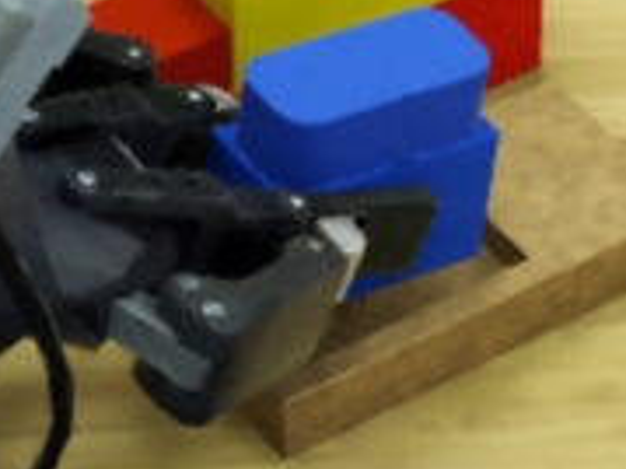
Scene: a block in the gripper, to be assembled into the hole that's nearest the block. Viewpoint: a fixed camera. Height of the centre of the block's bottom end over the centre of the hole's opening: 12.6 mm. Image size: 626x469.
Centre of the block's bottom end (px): (337, 253)
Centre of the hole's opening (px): (382, 271)
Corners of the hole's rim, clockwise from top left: (234, 285), (452, 183), (530, 258), (310, 363)
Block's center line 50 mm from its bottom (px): (363, 91)
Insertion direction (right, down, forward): [-0.02, 0.76, 0.65]
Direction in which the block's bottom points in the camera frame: [-0.14, 0.79, 0.59]
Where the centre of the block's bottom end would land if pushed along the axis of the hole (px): (337, 291)
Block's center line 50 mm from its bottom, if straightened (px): (337, 99)
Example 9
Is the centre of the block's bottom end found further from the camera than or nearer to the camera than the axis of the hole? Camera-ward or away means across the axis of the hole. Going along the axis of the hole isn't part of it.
Nearer
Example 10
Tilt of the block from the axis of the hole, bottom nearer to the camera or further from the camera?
Nearer
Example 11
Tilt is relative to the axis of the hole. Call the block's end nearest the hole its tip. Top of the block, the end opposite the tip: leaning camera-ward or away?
Away
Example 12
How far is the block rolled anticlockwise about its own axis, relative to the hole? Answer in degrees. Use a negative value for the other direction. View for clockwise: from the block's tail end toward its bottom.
-1
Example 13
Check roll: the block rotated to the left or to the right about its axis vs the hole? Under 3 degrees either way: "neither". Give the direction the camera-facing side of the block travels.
neither
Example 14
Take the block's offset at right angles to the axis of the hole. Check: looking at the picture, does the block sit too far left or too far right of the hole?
Too far left
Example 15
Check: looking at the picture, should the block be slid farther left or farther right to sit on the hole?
Farther right
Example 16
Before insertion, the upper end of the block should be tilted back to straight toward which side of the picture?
Left
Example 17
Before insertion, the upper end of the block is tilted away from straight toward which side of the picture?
Right
